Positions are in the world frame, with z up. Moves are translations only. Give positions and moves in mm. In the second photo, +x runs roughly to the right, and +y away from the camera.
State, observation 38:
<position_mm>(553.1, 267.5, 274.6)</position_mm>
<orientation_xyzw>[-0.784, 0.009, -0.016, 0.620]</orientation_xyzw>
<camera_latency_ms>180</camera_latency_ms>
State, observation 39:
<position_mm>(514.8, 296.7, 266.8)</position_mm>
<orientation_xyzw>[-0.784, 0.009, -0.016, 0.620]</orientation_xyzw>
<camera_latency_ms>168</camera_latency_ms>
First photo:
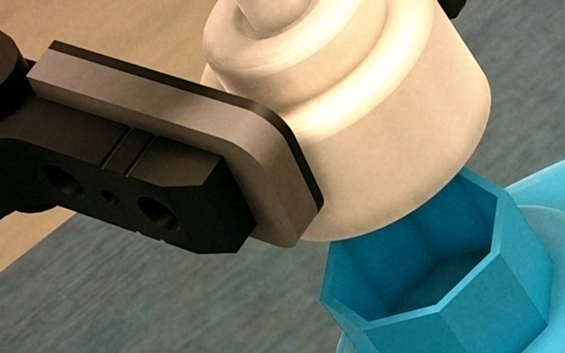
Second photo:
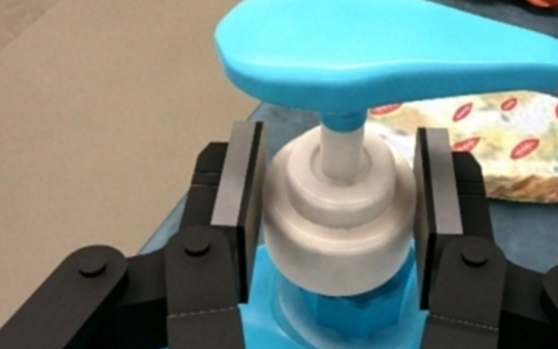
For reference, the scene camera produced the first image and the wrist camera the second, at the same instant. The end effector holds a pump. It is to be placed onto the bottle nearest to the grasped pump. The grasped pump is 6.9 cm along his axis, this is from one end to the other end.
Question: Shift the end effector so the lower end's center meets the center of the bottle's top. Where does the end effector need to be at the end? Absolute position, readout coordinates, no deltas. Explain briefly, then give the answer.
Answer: Now at (514.8, 296.7, 266.8)
Move by (5.6, 1.9, -14.8)
x: 514.8 + 5.6 = 520.4
y: 296.7 + 1.9 = 298.6
z: 266.8 - 14.8 = 252.0
Answer: (520.4, 298.6, 252.0)
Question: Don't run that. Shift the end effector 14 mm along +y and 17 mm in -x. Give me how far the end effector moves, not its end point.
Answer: (-17.0, 14.0, 0.0)
